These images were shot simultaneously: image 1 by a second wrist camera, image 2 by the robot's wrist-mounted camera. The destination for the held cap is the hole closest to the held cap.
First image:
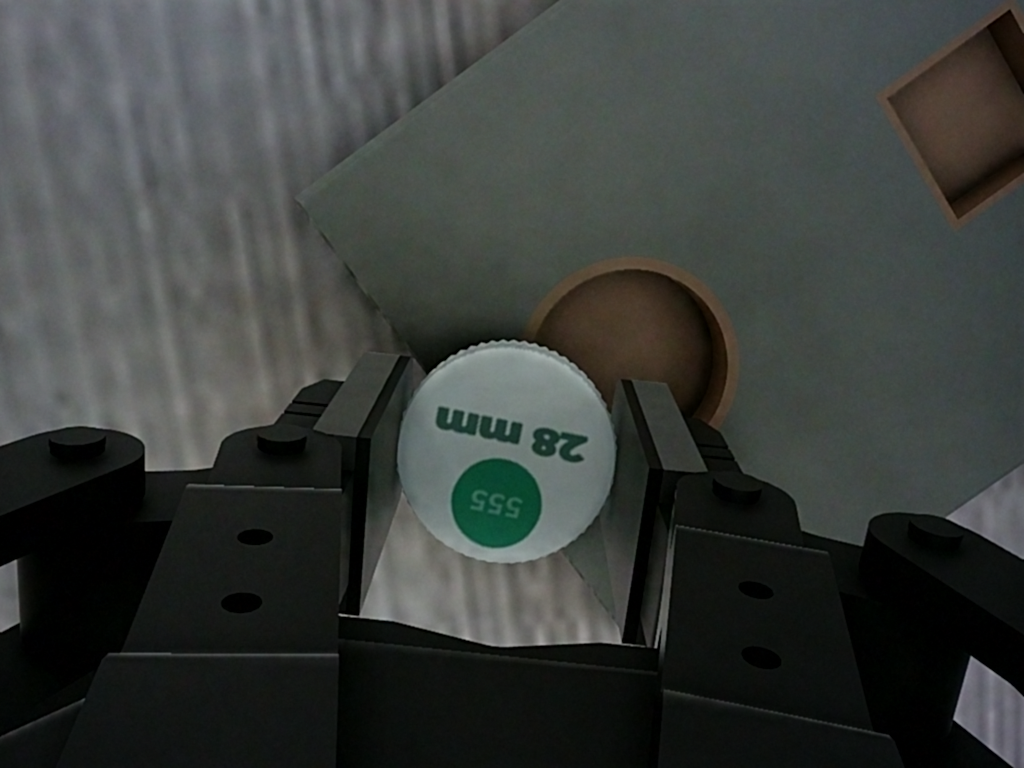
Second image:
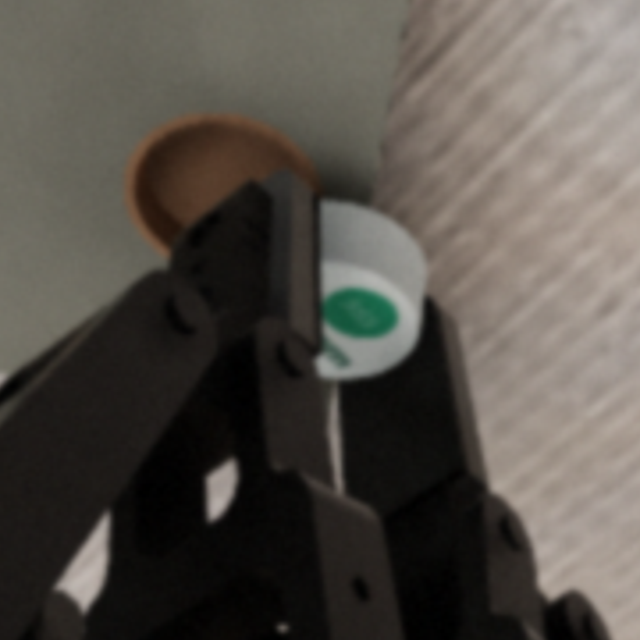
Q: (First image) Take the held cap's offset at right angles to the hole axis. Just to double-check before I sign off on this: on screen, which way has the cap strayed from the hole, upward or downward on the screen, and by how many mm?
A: Downward, 9.3 mm
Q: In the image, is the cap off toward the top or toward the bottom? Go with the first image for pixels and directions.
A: Bottom
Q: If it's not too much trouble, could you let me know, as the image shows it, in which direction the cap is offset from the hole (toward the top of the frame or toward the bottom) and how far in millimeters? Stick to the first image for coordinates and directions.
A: Toward the bottom of the frame, 9.3 mm
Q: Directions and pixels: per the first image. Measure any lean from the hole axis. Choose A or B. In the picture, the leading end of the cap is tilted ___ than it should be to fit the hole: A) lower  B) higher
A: A
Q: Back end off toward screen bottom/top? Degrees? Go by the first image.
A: Toward screen top, 10°
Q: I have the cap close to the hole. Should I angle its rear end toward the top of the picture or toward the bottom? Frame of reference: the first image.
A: Bottom
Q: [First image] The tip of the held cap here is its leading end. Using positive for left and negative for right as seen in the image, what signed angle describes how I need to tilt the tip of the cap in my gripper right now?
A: 5°
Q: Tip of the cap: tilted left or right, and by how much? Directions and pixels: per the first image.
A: Right by 5°
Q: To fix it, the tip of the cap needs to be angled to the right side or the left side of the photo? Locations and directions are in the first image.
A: It needs to be angled to the left side.
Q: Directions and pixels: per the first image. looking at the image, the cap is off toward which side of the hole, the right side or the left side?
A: the left side
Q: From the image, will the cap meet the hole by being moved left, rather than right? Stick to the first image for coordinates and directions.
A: No
